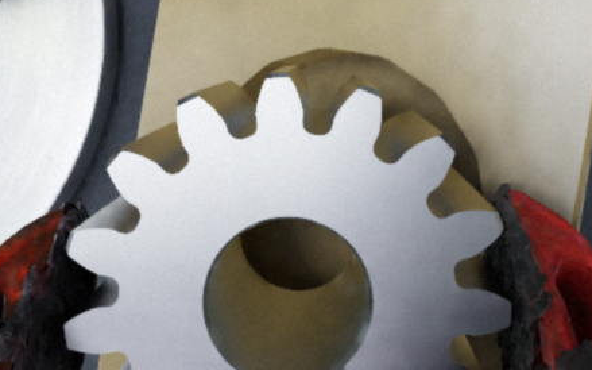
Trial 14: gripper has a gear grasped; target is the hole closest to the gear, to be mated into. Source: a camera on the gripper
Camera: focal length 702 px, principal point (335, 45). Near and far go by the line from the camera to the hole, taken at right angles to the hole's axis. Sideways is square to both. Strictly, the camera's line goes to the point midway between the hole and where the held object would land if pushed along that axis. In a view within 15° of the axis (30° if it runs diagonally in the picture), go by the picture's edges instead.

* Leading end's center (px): (299, 230)
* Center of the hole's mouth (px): (328, 204)
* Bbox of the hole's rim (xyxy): [194, 47, 485, 366]
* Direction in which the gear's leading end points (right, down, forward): [-0.01, 0.00, 1.00]
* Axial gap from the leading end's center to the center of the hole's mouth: 8.8 mm
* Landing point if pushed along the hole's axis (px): (325, 219)

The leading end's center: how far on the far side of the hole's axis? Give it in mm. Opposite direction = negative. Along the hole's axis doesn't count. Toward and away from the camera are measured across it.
1.2

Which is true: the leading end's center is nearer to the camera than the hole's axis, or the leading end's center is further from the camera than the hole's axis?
Further

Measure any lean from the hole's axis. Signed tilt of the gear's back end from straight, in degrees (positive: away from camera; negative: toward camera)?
-19°

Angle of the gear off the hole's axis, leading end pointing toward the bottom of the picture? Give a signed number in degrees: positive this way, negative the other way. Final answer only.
-12

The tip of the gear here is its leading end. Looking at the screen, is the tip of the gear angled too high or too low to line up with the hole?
Too high

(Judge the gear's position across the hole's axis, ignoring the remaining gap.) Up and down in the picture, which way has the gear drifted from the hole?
Down

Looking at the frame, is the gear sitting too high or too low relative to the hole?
Too low
